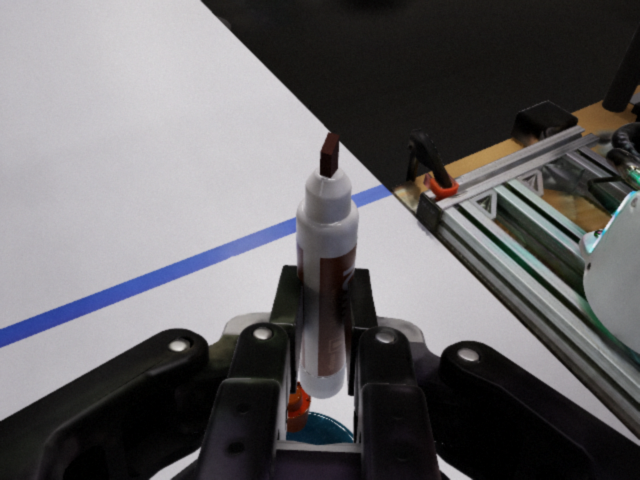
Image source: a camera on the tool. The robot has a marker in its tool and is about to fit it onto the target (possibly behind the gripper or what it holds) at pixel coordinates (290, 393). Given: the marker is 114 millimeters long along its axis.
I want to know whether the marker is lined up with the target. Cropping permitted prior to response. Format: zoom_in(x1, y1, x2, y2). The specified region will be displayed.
zoom_in(240, 310, 410, 480)
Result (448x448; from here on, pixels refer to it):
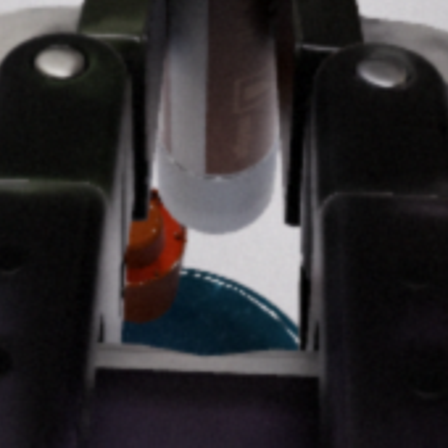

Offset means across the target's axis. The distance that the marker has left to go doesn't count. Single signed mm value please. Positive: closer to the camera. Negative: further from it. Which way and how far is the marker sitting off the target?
9.3

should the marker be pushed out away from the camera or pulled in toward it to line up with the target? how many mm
pushed out away from the camera, 9.3 mm

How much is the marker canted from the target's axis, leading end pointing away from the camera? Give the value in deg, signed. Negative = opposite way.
-2

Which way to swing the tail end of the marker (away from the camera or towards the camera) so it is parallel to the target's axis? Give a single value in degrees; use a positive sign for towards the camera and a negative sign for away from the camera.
+2

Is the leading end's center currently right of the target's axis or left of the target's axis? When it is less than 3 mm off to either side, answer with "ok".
right

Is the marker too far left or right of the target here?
right

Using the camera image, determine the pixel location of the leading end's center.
(215, 180)

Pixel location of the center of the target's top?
(133, 220)

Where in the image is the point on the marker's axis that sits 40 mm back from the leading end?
(221, 27)

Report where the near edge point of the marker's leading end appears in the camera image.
(220, 235)

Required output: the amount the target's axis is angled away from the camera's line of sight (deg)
26°

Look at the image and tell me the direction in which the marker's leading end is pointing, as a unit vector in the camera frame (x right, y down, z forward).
[-0.01, 0.70, 0.71]

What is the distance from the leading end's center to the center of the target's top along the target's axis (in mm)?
30.7 mm

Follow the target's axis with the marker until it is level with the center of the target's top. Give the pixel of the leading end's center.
(216, 265)

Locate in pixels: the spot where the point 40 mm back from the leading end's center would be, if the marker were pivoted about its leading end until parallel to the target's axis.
(215, 34)
